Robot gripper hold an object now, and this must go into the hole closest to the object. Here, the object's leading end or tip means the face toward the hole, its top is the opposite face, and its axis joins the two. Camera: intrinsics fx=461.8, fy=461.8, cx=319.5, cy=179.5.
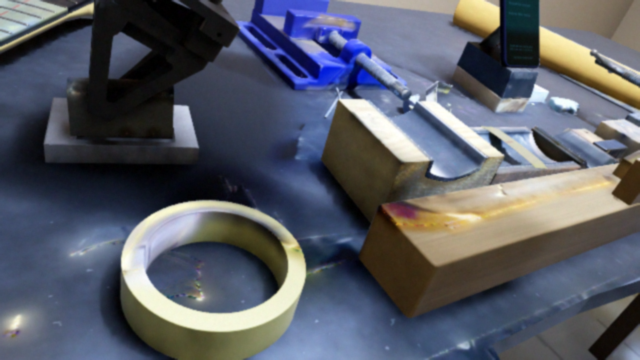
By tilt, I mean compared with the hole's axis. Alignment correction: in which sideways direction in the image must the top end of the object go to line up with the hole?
Right
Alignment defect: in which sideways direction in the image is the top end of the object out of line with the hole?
Left
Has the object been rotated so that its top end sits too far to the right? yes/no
no
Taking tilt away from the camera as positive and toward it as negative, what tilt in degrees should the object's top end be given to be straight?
-3.5°
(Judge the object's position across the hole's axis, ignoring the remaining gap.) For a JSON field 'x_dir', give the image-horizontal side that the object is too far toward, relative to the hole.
left
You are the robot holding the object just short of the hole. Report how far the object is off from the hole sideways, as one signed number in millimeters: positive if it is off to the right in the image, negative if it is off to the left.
-1.7 mm
